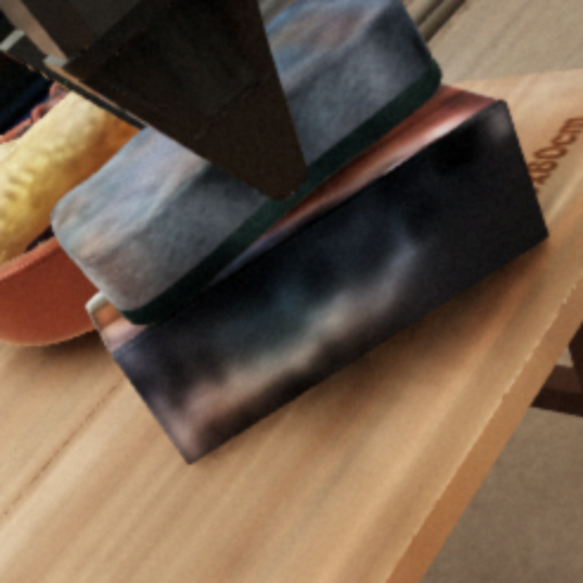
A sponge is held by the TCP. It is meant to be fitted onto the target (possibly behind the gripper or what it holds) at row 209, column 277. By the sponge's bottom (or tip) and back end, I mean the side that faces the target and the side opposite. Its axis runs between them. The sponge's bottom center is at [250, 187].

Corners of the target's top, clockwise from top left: [82, 302], [427, 75], [508, 99], [112, 357]
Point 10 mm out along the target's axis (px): [264, 184]
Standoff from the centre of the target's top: 15.5 mm
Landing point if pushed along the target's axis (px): [270, 226]

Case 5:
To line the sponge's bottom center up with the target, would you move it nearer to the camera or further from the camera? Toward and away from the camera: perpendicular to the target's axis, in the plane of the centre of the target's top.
Further

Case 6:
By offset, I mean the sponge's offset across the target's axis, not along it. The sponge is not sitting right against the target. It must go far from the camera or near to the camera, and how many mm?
Far from the camera, by 7.9 mm.

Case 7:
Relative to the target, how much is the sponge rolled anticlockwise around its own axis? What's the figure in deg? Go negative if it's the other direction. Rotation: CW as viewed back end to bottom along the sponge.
2

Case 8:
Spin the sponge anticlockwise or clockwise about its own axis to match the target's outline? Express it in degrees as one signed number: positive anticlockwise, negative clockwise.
-2

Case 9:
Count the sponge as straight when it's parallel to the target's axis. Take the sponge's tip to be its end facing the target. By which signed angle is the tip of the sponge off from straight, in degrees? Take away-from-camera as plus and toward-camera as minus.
-4°

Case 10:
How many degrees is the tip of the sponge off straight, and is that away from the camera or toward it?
4°, toward the camera

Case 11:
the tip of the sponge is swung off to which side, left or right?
right

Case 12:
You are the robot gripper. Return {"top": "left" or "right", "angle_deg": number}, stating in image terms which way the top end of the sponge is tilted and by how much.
{"top": "left", "angle_deg": 8}

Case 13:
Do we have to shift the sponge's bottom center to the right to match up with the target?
Yes

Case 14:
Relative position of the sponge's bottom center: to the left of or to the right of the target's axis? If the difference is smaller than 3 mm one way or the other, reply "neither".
Left

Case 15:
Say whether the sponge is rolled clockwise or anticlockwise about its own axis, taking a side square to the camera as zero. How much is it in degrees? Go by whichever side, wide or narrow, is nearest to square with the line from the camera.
11° anticlockwise
